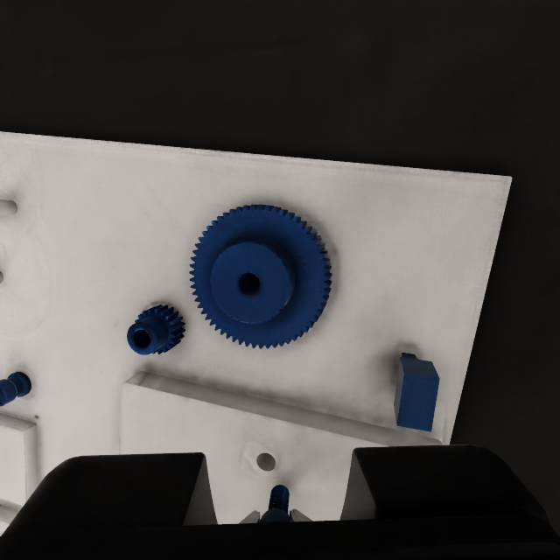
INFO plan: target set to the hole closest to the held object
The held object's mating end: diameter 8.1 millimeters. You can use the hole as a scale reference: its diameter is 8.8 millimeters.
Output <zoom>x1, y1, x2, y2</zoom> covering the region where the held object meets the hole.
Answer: <zoom>210, 430, 340, 560</zoom>
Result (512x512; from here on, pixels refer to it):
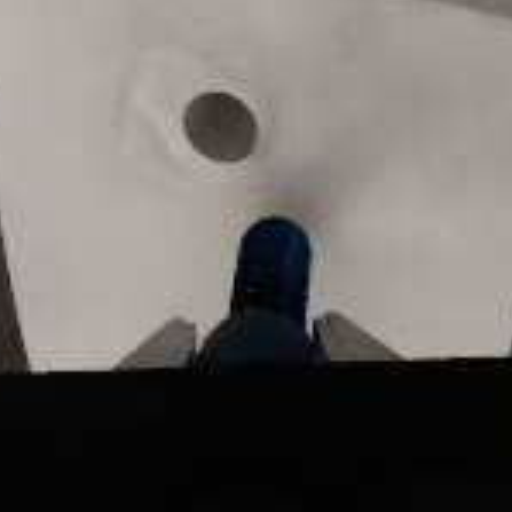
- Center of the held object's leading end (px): [275, 249]
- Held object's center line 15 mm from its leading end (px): [264, 336]
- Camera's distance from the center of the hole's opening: 18.3 cm
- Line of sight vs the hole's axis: 39.7°
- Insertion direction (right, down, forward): [0.23, -0.17, 0.96]
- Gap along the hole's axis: 5 mm
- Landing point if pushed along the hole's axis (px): [284, 220]
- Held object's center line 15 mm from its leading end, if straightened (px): [242, 358]
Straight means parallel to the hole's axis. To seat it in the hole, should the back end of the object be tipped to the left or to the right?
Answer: left
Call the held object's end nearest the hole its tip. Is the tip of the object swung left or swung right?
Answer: It's swung left.
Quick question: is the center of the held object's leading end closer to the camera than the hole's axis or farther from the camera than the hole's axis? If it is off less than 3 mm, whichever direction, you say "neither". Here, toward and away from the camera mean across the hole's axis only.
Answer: Farther
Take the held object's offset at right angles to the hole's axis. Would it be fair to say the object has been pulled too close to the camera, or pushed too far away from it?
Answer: pushed
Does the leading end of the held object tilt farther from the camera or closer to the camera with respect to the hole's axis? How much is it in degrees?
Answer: Farther, 12.4°
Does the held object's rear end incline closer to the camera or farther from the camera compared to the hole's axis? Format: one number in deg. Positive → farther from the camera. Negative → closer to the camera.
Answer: -12.4
